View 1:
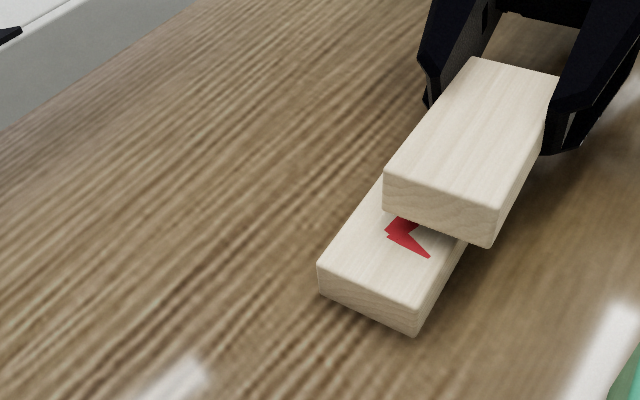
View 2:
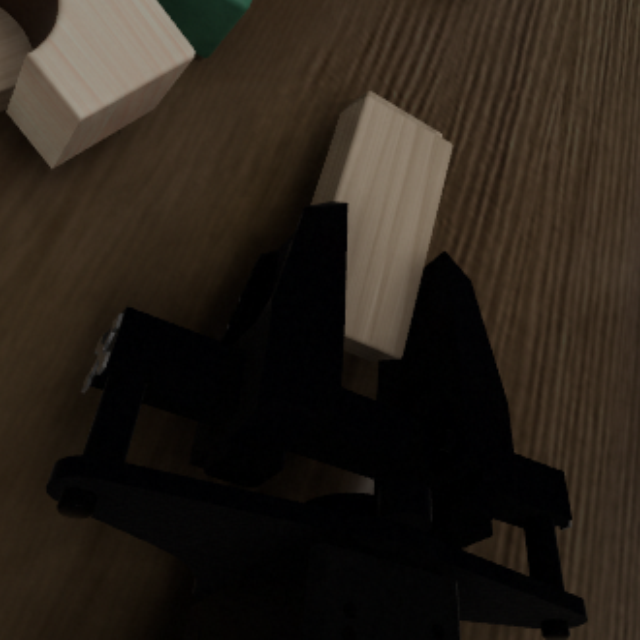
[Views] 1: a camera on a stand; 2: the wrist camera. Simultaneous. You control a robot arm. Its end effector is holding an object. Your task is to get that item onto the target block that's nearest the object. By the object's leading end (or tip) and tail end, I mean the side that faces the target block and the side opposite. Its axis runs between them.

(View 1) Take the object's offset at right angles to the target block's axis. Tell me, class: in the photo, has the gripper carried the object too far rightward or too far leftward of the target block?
It has carried it too far rightward.

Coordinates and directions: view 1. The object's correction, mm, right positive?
-14 mm

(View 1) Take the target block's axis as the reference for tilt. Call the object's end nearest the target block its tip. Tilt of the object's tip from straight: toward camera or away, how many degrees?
Toward, 4°

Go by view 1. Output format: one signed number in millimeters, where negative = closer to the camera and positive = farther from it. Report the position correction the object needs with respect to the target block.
-13

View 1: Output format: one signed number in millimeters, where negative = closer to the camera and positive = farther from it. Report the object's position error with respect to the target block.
13

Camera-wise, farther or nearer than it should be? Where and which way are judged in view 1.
Farther
